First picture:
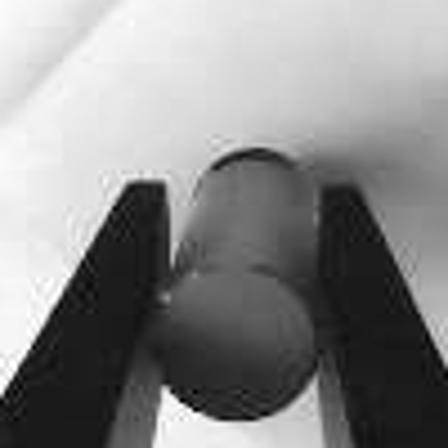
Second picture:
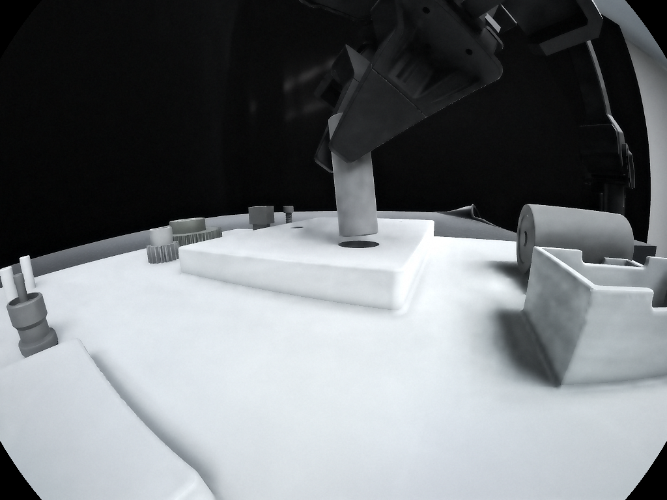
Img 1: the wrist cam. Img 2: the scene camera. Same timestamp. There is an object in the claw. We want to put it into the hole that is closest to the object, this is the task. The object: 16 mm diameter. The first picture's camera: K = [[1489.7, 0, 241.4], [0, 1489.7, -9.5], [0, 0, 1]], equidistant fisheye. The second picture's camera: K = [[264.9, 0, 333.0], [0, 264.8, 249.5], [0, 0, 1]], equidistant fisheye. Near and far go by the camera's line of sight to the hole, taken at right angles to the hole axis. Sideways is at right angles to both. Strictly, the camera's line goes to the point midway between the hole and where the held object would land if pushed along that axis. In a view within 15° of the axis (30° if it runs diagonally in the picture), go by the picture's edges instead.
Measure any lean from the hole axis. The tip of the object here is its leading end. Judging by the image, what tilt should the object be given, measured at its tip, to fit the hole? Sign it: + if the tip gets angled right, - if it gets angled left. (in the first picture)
4°
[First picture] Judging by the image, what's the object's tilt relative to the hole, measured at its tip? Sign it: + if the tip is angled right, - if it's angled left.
-4°
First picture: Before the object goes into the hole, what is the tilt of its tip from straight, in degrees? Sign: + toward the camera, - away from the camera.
-4°
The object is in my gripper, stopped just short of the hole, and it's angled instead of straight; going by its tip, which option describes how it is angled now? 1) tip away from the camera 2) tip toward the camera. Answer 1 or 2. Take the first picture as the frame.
1
